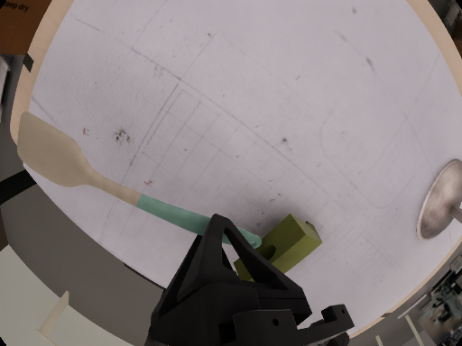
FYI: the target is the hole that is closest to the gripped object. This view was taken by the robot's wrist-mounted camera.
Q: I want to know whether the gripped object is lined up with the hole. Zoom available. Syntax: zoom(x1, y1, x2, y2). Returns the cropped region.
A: zoom(220, 190, 320, 290)
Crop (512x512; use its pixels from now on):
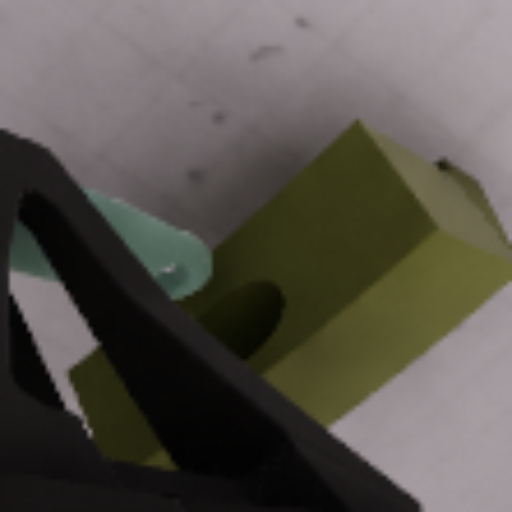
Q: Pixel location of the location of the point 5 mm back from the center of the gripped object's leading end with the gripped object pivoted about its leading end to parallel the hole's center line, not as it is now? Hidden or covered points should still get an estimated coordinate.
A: (186, 273)
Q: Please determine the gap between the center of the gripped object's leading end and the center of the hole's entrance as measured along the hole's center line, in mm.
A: 3.6 mm
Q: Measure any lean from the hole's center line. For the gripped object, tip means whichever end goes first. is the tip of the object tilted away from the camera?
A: no
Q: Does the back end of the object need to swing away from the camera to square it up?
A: No
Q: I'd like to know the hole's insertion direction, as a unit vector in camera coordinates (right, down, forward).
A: [0.68, 0.43, 0.59]
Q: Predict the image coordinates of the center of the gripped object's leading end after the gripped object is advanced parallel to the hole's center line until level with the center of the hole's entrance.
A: (215, 281)
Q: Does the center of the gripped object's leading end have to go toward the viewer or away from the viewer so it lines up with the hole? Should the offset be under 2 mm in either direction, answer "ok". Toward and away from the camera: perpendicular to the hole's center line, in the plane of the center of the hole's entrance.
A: toward
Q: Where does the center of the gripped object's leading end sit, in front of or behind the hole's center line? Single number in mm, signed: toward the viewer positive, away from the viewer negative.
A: -5.9
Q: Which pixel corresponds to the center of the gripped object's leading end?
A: (204, 278)
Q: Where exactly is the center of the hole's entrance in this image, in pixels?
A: (230, 331)
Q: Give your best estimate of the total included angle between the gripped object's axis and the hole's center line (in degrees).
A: 12°
